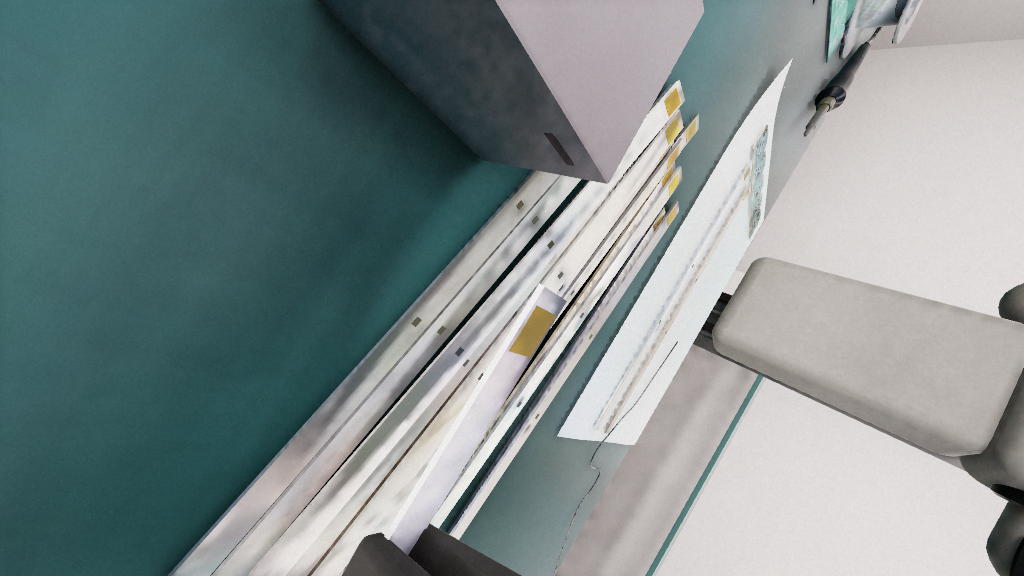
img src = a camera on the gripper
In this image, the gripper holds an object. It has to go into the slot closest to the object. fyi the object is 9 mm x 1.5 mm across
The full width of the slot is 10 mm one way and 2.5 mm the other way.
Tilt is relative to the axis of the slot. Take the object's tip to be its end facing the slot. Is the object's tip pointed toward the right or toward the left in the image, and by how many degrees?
Toward the right, 2°
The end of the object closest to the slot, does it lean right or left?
It leans right.
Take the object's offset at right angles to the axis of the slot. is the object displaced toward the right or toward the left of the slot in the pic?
toward the right
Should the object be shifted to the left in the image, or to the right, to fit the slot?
It should be shifted to the left.
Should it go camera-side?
No.
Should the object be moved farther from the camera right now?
Yes
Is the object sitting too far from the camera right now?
No
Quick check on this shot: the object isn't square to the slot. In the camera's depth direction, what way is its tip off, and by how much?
Toward the camera, 2°
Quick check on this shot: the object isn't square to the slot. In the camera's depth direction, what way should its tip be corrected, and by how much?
Away from the camera, 2°
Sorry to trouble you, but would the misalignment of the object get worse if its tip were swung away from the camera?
No
